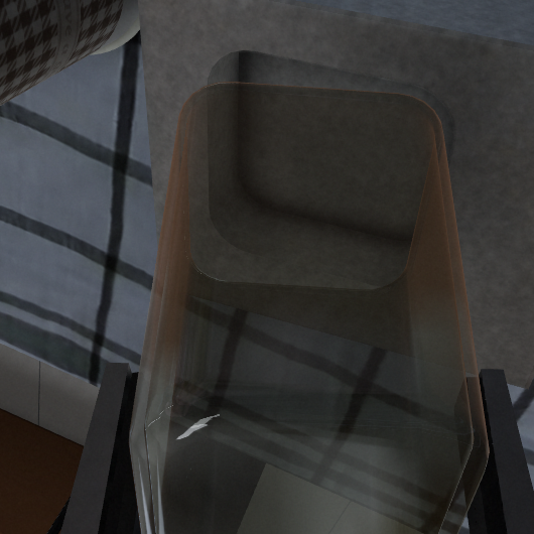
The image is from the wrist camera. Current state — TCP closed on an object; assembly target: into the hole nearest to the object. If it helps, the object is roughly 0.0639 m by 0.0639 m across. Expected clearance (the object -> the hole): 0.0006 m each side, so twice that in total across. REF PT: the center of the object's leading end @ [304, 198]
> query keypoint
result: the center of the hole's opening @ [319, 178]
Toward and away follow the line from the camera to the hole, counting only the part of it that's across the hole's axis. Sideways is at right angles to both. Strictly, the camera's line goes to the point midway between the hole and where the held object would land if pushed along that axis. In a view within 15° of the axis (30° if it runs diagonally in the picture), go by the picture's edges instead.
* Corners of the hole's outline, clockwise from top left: [205, 41], [465, 94], [416, 296], [209, 242]
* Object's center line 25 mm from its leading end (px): [304, 261]
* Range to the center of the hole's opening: 20.4 cm
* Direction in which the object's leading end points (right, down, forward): [0.02, -0.68, 0.74]
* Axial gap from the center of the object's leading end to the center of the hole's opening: 12 mm
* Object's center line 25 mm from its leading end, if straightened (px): [272, 257]
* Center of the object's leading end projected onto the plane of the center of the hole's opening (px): [317, 175]
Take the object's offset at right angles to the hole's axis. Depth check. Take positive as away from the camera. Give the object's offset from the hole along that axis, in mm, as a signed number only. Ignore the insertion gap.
-1
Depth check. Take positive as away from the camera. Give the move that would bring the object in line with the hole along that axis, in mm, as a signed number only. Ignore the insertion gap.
+1
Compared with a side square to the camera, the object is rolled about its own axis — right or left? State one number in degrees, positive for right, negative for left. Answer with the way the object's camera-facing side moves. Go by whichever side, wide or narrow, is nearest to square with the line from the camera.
+4
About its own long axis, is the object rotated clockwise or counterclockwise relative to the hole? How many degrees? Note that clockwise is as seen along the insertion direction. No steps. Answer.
0°
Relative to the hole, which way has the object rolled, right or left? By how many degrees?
0°
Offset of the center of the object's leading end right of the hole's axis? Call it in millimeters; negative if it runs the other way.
-1
